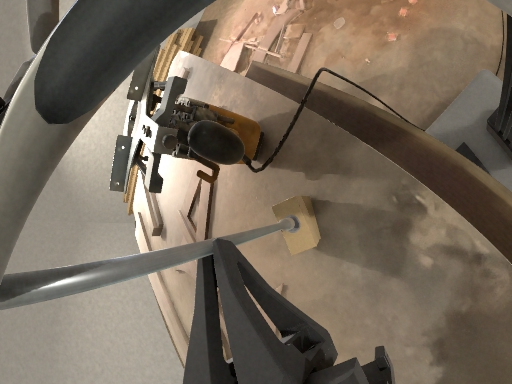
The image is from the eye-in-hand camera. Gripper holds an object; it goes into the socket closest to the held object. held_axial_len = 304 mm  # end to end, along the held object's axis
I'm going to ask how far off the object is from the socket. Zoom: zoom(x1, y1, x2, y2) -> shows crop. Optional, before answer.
zoom(240, 180, 340, 280)
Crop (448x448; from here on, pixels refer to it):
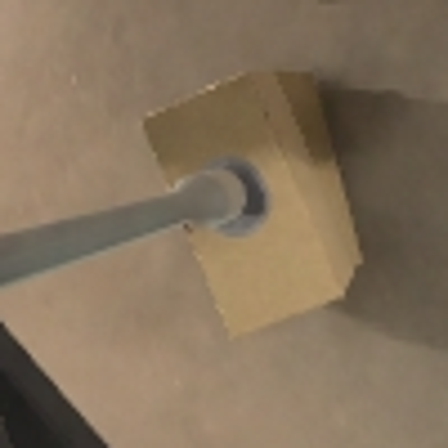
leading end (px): (222, 194)
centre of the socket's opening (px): (232, 197)
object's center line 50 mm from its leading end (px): (176, 203)
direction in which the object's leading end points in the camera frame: [0.35, 0.08, 0.93]

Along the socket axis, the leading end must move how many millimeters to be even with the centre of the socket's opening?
Unclear when looking along the axis: about 10 to 44 mm. A side view would settle it.
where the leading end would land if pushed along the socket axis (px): (234, 187)
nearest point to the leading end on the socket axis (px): (220, 204)
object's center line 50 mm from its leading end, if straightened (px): (183, 217)

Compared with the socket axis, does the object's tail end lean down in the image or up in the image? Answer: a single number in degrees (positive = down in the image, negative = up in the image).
-4

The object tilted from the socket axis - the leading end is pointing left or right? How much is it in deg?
right, 2 degrees

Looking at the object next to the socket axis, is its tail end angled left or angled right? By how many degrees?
left, 2 degrees
